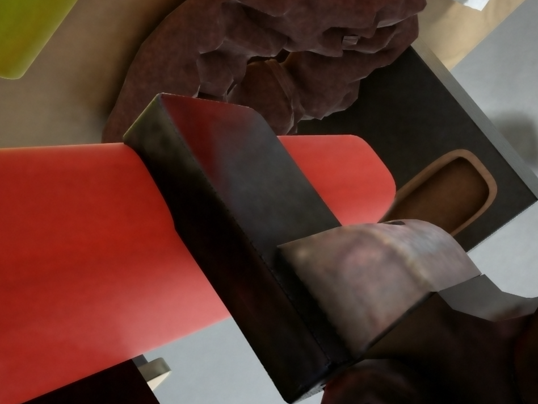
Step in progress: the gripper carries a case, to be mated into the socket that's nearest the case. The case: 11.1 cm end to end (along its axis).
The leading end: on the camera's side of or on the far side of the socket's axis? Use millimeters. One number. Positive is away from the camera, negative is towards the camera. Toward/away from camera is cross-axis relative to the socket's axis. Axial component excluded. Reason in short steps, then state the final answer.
Leading end at (311, 217), socket at (430, 208)
Gap along the axis ≈ 108.0 mm
Pushed straight in, it lands at (443, 187)
Its miss has a component of 18.5 px towards the camera
Scale that way ≈ 2.74 px/mm
Offset = 18.5 / 2.74 = 6.8 mm
Answer: -6.8

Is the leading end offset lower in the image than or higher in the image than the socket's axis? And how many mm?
6.0 mm higher

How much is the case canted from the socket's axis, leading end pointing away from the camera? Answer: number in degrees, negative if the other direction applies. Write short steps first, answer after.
If it were straight, the case would be seen about 27° from end-on
It's seen about 27° from end-on
Its tail end leans 27 - 27 = 0°
Answer: 0

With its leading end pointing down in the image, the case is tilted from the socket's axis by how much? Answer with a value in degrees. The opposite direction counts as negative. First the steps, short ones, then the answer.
Leading end at (311, 217)
50 mm back along its center line: (164, 254)
If it were straight, that would be at (167, 250)
The difference has a component of 3.2 px down in the image
At about 6.57 px/mm, that's 3.2 / 6.57 = 0.5 mm
Its tail end leans asin(0.5 / 50) = 1° that way, so its leading end points up in the image
Answer: -1

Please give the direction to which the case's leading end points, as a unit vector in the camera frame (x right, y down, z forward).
[0.49, -0.09, 0.87]

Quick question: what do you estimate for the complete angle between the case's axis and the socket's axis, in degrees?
1
